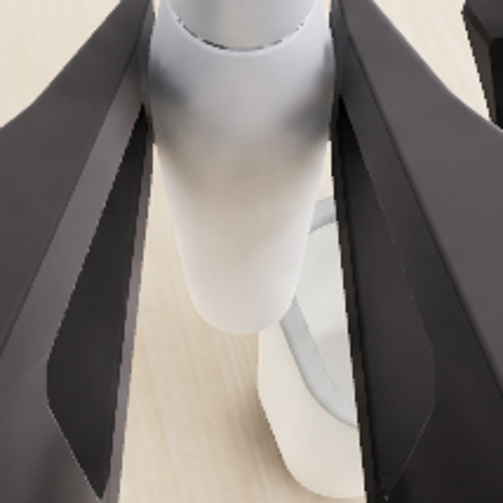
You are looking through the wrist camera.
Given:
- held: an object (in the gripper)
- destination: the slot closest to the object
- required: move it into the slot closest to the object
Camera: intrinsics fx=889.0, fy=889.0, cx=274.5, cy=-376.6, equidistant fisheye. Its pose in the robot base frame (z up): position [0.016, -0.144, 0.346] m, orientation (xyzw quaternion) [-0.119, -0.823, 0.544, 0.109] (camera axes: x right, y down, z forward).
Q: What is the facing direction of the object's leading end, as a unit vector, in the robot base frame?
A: [-0.08, -0.19, -0.98]
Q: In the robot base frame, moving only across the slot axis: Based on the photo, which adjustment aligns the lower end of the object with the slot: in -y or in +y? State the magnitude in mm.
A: +y, 6.7 mm
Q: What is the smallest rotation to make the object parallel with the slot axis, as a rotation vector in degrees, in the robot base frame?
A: [11, -5, 0]
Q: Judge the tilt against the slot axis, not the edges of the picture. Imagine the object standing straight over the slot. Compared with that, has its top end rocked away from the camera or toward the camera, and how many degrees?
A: Toward the camera, 12.2 degrees.
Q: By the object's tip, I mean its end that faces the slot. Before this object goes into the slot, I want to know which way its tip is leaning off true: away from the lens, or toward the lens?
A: Away from the lens
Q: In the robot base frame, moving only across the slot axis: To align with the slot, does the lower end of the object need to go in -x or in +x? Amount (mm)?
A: -x, 30.7 mm
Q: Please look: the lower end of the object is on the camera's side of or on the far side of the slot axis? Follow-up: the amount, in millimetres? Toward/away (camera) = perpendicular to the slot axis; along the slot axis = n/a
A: camera's side, 9.0 mm
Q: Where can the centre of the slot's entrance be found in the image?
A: (360, 312)
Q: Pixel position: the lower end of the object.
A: (241, 289)
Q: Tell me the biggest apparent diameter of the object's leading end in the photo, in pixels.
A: 102 px
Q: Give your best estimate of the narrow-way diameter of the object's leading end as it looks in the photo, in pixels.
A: 90 px
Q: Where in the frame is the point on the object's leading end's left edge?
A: (192, 278)
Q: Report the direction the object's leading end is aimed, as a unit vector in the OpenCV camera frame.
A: [-0.03, 0.82, 0.57]
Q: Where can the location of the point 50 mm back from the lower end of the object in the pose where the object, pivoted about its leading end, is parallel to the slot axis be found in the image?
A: (247, 189)
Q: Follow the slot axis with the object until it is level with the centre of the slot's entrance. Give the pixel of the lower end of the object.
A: (239, 323)
